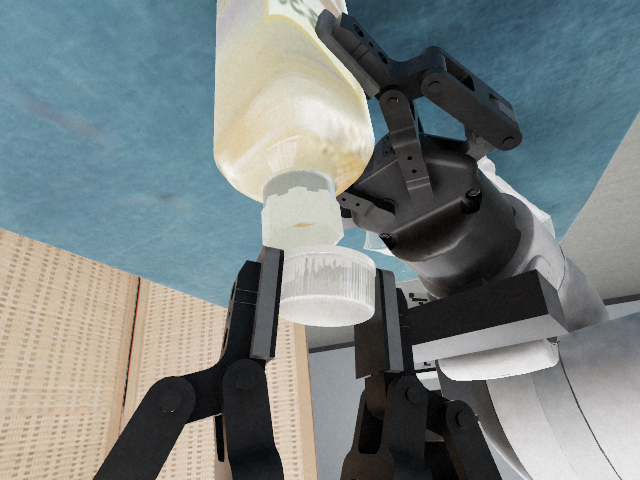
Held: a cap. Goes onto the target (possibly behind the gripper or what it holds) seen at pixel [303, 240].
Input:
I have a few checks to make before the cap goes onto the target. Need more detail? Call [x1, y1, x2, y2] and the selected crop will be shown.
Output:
[250, 140, 470, 360]
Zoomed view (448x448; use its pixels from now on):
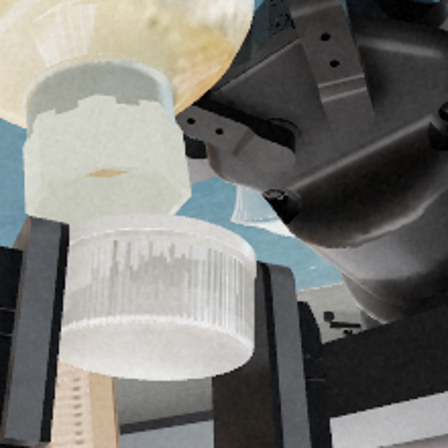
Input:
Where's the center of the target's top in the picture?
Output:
(108, 204)
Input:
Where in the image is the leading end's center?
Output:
(153, 258)
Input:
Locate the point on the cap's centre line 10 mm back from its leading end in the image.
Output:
(151, 310)
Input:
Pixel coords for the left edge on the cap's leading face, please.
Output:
(53, 255)
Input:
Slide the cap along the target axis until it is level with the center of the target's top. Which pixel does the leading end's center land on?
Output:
(147, 200)
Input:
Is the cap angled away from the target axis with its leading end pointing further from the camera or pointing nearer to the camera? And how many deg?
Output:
3 degrees further
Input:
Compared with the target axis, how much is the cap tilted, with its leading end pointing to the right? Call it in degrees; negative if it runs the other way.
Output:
8
